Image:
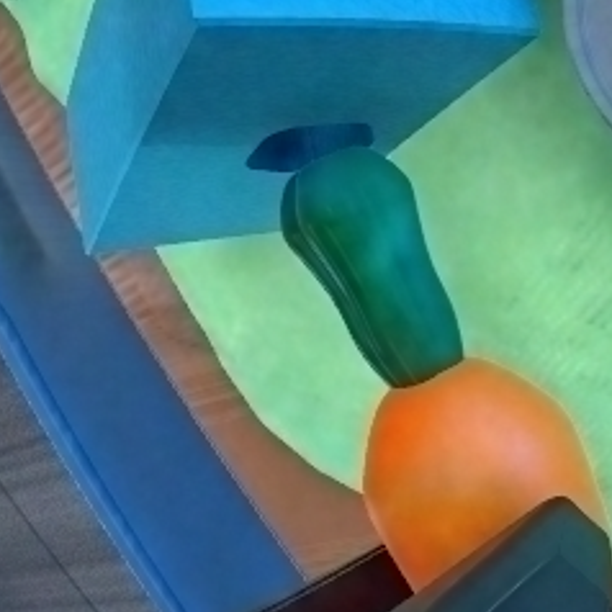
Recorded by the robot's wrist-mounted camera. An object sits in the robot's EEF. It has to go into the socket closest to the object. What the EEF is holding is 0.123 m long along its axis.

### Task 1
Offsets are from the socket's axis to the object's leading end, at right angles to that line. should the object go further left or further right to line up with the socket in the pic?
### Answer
further left
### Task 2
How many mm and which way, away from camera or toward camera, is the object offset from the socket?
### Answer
11.3 mm toward the camera.
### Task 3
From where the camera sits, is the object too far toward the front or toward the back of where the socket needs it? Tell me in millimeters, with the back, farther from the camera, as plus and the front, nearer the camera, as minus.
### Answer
-11.3 mm
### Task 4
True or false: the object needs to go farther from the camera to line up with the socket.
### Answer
True
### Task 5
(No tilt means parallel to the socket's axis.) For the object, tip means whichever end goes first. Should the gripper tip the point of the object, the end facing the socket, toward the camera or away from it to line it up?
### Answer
Away from it
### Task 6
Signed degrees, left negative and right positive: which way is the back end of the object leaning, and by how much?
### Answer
+13°
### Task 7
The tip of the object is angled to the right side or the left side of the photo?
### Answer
It is angled to the left side.
